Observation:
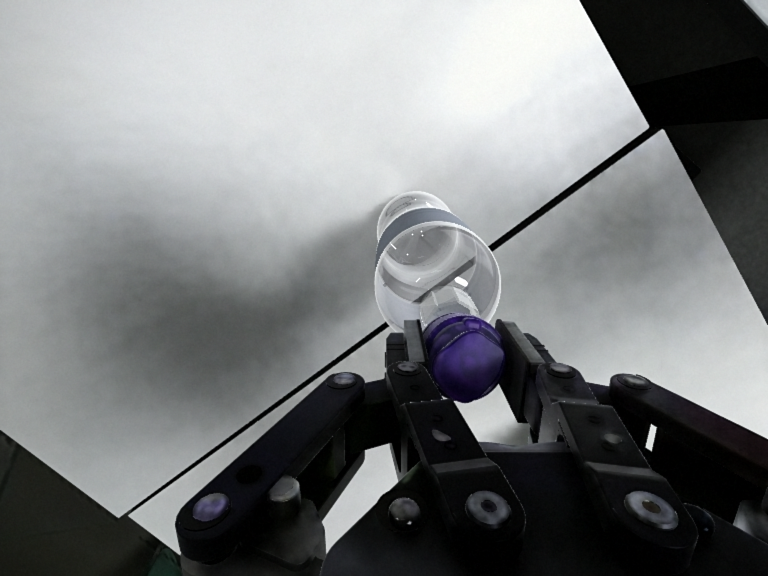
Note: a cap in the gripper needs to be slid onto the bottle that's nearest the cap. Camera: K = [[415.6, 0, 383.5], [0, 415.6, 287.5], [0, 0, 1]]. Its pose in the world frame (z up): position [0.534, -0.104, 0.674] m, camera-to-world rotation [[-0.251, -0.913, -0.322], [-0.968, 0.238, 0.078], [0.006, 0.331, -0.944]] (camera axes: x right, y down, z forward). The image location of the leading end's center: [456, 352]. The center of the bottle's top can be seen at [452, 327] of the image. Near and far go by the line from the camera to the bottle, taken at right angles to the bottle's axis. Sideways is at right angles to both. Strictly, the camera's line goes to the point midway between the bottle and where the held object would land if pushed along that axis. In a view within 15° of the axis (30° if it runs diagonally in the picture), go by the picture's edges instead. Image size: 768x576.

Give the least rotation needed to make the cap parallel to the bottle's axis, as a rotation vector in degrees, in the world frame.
[-4, -19, 0]

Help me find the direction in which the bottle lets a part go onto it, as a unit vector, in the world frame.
[0.00, 0.00, -1.00]

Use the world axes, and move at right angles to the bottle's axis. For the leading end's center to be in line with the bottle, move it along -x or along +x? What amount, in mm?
+x, 0.4 mm

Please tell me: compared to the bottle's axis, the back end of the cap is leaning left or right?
Right

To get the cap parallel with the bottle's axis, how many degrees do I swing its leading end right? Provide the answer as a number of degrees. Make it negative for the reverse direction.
6

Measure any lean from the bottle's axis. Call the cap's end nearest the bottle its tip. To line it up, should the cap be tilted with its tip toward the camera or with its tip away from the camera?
Tilt it 18° with its tip toward the camera.

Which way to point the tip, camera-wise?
Toward the camera.

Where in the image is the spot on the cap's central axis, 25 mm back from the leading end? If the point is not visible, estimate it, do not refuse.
[469, 364]

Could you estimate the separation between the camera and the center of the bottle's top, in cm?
18.9 cm

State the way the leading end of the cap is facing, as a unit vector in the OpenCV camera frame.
[0.01, 0.00, 1.00]

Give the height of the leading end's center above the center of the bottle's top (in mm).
21.5 mm

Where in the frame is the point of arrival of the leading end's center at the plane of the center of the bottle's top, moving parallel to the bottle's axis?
[448, 329]
